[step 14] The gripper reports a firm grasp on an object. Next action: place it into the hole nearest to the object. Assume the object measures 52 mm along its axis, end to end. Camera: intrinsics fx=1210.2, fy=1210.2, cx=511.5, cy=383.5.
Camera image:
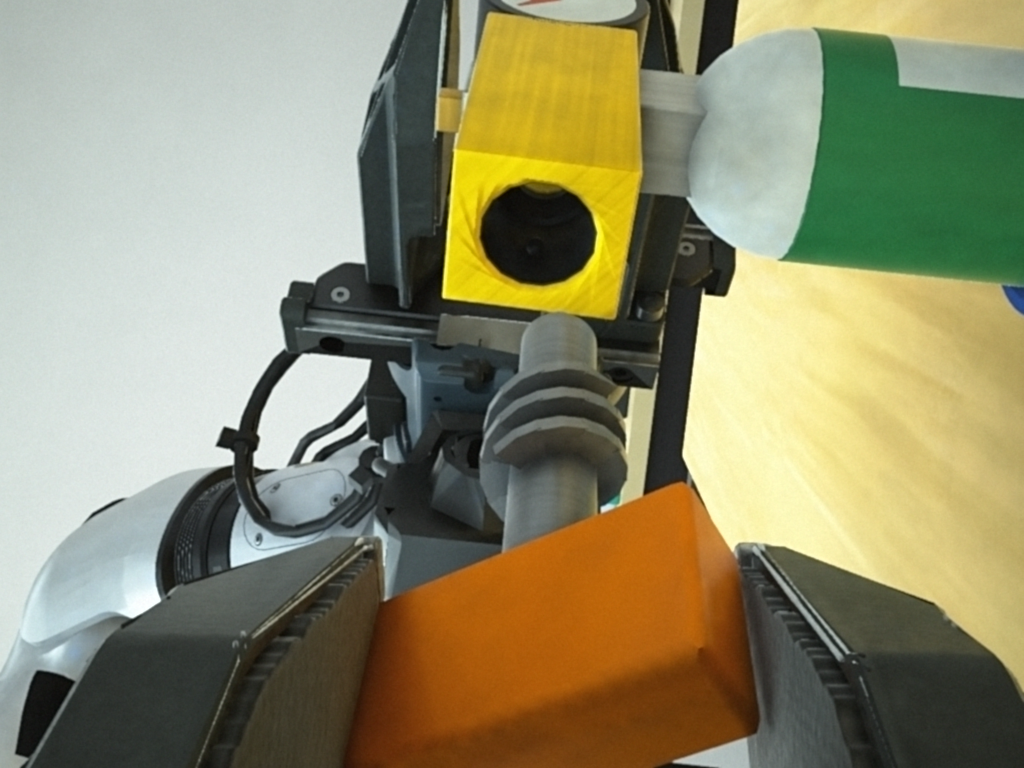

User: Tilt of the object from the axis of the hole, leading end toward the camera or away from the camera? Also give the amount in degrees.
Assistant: away, 3°

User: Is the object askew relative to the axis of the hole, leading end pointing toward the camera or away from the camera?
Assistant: away

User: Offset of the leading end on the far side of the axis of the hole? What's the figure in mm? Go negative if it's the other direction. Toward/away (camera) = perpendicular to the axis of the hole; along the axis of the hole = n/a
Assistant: -1.8

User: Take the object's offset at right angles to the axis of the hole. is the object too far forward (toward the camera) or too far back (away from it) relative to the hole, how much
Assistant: too far forward, 1.8 mm

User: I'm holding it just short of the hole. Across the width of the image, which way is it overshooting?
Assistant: To the right.
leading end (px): (559, 321)
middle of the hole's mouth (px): (537, 237)
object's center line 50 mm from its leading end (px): (541, 735)
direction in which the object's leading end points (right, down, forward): [0.06, -0.56, 0.83]
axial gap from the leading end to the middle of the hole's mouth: 18.9 mm
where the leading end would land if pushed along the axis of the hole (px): (564, 224)
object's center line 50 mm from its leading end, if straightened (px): (539, 759)
